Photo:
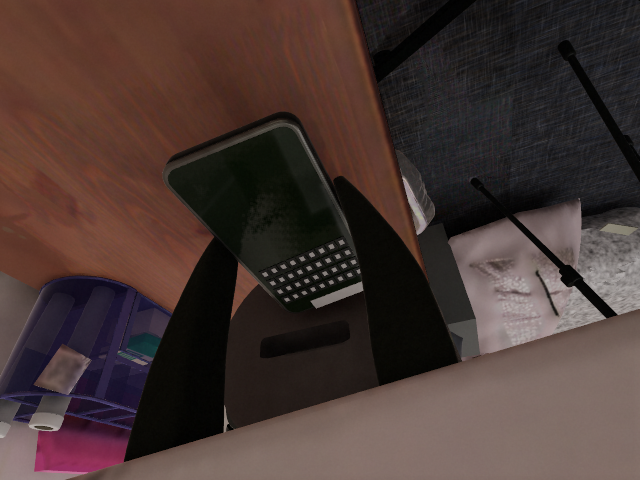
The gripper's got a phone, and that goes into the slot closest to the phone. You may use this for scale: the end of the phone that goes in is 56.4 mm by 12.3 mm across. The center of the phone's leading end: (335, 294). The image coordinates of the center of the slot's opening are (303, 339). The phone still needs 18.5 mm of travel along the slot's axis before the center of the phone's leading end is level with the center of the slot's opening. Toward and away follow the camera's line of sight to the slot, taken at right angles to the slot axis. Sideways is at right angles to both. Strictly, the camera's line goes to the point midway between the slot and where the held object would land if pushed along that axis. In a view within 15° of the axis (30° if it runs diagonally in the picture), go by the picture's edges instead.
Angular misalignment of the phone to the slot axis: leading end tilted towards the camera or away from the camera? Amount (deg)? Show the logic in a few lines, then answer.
If it were straight, the phone would be seen about 34° from end-on
It's seen about 46° from end-on
Its back end leans 46 - 34 = 12° away from the camera, so its leading end points towards the camera
Final answer: Towards, 12 degrees
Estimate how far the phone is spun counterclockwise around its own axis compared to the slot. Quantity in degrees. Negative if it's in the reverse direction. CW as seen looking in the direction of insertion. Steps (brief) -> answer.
Across its leading end, its midline runs from (297, 309) to (374, 278)
Matched to the slot, that would run from (297, 306) to (375, 282)
So it's rolled about 6° counterclockwise
Final answer: 6
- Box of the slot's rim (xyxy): [260, 320, 350, 358]
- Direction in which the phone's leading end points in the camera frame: [0.46, 0.67, 0.58]
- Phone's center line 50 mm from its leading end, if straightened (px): (296, 244)
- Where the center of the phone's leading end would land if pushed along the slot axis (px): (345, 308)
